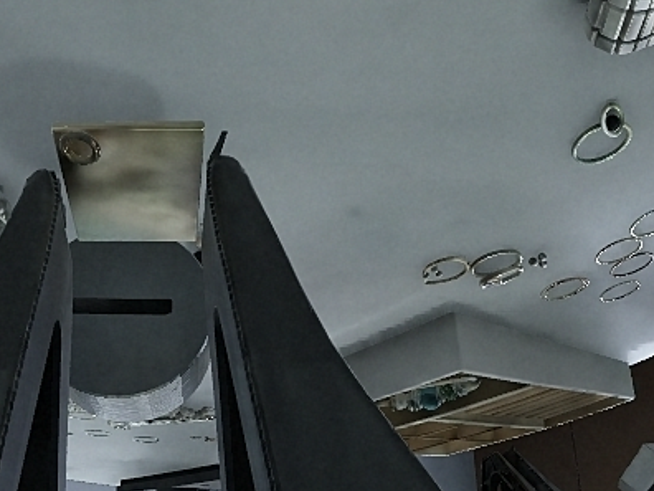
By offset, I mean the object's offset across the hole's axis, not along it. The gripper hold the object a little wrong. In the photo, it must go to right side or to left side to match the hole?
Left side
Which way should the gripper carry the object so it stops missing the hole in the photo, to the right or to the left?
It should carry it to the left.
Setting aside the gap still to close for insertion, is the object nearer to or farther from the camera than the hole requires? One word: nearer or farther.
nearer
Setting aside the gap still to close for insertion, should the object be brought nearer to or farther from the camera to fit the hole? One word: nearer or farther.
farther
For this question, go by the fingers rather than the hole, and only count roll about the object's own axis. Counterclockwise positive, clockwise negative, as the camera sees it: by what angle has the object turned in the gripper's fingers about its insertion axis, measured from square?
-2°
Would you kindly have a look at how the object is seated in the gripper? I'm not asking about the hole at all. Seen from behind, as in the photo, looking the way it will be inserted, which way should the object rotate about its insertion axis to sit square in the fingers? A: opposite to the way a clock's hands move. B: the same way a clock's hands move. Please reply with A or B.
A
